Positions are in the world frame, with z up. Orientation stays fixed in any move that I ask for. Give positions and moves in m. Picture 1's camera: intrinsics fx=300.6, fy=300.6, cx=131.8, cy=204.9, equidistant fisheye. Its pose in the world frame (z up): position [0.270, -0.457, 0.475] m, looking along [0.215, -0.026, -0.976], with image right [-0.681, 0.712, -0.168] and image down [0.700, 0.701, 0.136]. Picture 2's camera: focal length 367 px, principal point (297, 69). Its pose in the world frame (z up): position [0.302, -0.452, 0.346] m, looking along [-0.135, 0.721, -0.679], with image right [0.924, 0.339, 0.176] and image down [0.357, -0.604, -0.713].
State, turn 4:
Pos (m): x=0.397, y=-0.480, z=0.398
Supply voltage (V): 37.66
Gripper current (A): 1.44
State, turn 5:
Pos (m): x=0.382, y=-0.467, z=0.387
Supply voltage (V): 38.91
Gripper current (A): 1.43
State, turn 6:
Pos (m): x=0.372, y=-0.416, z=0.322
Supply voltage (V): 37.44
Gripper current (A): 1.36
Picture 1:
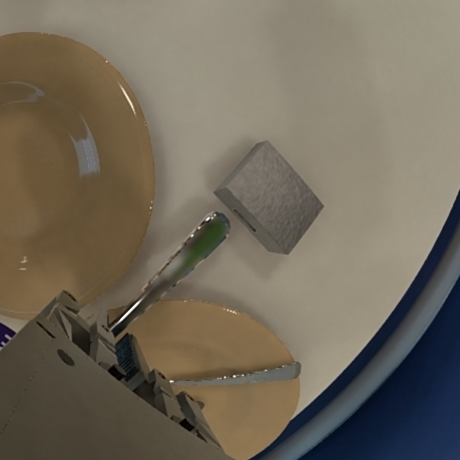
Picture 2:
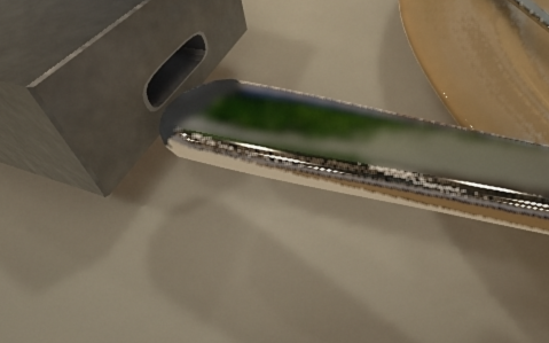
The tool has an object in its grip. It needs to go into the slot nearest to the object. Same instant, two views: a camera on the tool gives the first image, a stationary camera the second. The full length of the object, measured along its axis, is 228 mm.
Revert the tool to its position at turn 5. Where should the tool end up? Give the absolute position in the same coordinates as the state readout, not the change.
x=0.382, y=-0.467, z=0.387

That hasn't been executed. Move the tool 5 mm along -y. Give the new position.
x=0.372, y=-0.421, z=0.322
